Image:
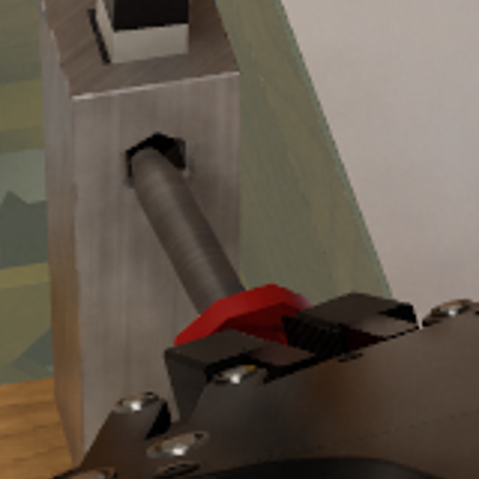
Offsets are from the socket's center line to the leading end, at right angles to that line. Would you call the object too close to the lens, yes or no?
Yes

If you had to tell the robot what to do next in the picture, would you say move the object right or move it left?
I'd say move it right.

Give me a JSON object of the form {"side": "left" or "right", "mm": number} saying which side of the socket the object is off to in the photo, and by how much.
{"side": "left", "mm": 1.3}

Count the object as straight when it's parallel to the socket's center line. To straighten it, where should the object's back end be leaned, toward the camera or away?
It should be leaned toward the camera.

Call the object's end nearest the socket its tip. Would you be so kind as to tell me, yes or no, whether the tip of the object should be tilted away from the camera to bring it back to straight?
Yes

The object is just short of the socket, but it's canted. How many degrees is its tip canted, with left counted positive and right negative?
+8°

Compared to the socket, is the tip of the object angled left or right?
Left.

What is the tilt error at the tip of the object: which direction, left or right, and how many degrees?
Left, 8°
